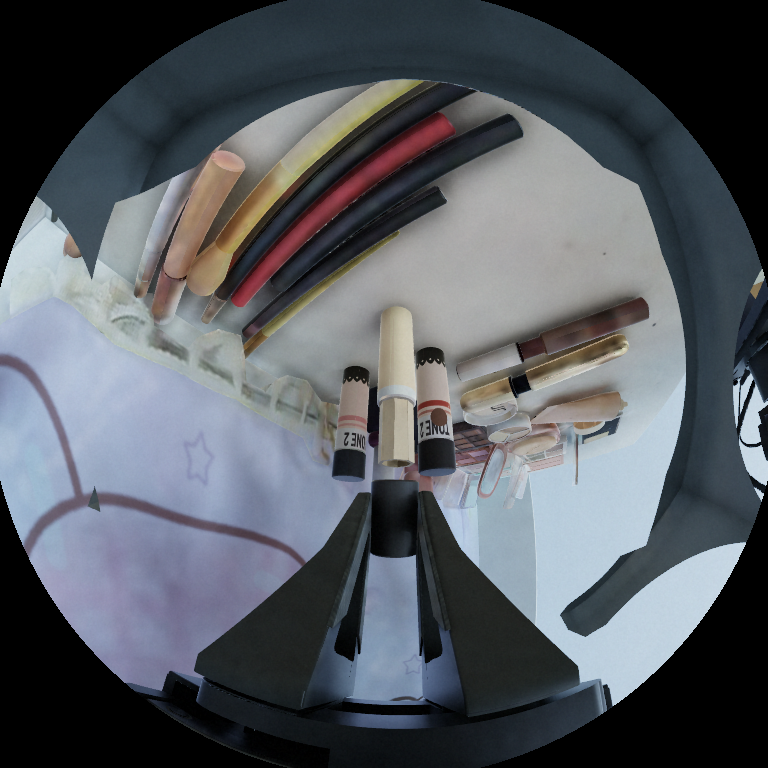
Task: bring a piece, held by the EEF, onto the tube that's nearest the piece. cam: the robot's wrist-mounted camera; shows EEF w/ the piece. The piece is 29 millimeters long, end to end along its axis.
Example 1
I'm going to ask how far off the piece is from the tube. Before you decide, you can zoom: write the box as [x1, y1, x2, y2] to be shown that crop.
[300, 410, 470, 580]
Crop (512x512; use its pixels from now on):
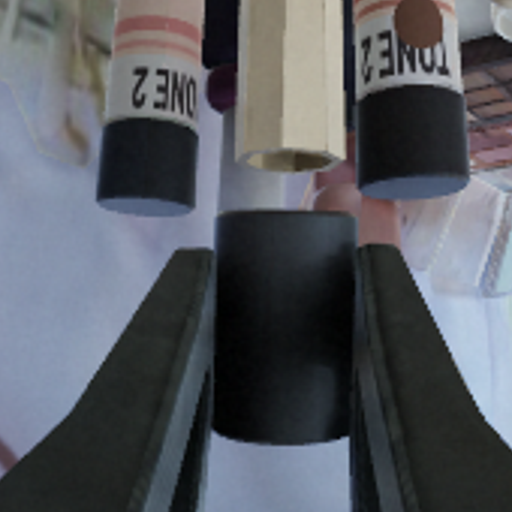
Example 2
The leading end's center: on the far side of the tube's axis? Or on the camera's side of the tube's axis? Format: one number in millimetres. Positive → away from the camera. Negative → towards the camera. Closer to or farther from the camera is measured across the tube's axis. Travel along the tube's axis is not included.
2.1
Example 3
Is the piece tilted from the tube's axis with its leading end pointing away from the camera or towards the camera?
Towards
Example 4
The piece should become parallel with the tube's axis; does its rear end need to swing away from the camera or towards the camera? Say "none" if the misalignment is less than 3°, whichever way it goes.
Towards
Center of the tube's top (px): (290, 162)
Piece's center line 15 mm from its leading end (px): (284, 327)
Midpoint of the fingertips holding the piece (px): (284, 274)
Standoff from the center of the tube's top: 6.5 mm
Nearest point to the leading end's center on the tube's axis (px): (289, 210)
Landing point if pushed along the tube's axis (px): (287, 165)
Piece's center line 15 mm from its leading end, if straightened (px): (285, 327)
